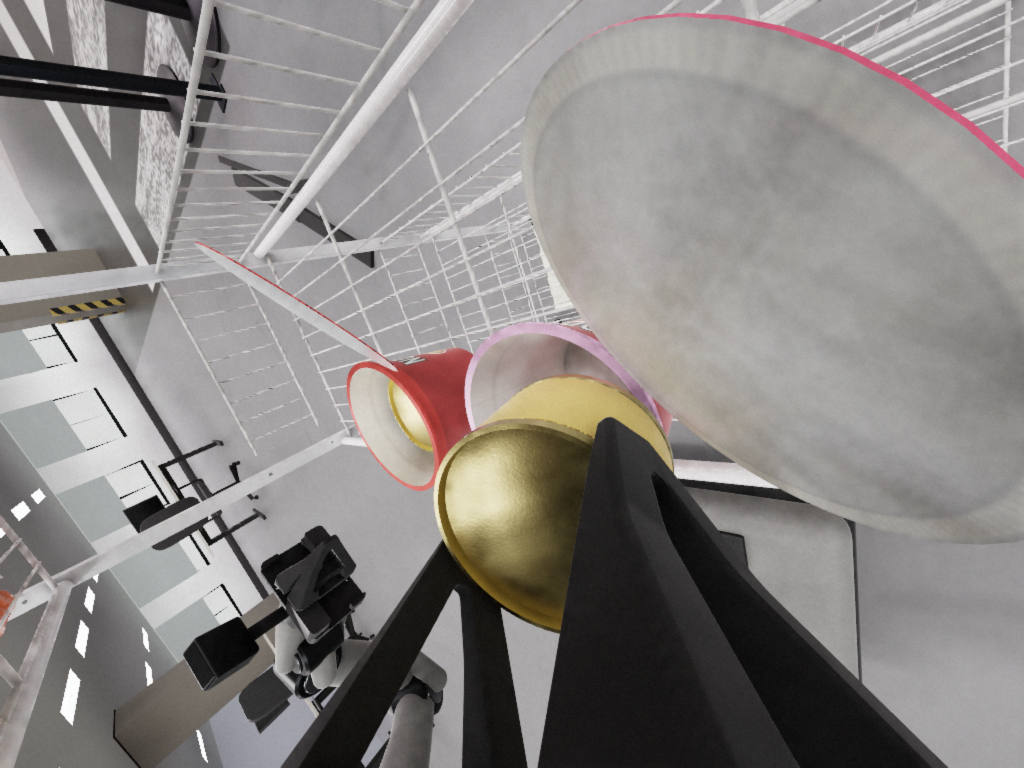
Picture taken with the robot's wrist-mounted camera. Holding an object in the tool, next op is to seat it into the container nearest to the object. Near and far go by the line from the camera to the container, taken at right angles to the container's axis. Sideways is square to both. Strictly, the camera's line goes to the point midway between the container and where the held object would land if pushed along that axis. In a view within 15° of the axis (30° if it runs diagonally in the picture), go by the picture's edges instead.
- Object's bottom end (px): (576, 459)
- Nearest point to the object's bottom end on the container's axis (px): (529, 451)
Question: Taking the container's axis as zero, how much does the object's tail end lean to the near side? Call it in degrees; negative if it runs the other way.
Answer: +14
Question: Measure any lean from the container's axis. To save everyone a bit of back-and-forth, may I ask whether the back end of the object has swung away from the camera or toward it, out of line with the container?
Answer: Toward
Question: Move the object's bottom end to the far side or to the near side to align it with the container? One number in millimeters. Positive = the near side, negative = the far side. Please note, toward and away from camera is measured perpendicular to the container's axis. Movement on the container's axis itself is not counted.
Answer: -15.4
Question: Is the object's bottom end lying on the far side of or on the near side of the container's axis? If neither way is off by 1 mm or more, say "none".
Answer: Near side
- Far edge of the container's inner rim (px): (507, 479)
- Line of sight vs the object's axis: 33 degrees
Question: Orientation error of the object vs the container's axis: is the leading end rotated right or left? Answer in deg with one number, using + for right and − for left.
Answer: -7
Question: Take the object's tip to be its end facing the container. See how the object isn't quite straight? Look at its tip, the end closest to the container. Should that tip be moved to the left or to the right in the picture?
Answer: Right
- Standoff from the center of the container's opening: 13.8 mm
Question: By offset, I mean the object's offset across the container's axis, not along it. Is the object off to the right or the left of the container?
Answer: It's off to the right.
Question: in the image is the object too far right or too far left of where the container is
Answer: too far right
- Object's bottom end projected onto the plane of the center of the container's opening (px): (593, 439)
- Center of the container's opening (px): (548, 434)
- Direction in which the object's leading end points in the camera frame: [0.40, -0.31, 0.86]
